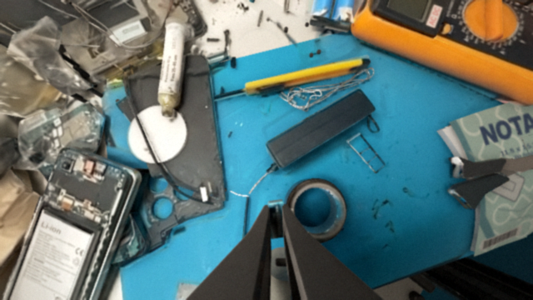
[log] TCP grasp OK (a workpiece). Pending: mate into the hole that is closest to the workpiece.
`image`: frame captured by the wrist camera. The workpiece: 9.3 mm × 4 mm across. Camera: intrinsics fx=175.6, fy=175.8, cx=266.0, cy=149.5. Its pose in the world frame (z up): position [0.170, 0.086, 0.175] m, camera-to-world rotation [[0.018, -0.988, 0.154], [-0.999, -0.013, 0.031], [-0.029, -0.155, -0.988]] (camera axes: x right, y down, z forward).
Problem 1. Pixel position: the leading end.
(277, 236)

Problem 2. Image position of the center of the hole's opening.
(284, 262)

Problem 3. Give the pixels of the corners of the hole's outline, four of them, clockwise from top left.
(275, 258), (292, 258), (294, 266), (276, 266)

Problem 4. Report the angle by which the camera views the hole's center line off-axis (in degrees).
45

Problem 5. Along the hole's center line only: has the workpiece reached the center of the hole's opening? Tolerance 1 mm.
no

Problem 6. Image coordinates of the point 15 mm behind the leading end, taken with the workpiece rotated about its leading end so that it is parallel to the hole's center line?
(277, 216)

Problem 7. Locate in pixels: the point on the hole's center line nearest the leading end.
(285, 244)

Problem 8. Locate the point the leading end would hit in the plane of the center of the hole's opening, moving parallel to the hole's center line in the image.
(277, 253)

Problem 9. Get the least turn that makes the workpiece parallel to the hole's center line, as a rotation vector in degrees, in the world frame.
[1, 12, -3]

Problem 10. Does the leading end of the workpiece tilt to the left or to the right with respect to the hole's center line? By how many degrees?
3° right

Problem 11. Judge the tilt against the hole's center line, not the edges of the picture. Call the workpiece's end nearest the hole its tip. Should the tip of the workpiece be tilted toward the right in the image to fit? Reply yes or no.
no

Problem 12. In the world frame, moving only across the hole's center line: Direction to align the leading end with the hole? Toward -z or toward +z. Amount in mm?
6.5 mm +z

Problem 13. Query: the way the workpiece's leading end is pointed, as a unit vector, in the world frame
[-0.83, -0.06, -0.55]

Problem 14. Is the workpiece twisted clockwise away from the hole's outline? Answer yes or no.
No

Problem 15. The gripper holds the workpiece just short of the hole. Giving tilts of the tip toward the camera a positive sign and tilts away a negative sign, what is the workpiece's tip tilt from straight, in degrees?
-12°

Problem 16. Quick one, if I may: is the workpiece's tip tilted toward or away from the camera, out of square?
Away

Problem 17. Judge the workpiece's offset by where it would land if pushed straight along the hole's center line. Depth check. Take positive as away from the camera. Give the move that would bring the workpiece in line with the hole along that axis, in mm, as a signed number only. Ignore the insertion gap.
-6.7

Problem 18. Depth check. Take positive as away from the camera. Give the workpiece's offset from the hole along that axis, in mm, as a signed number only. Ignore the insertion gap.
+6.7
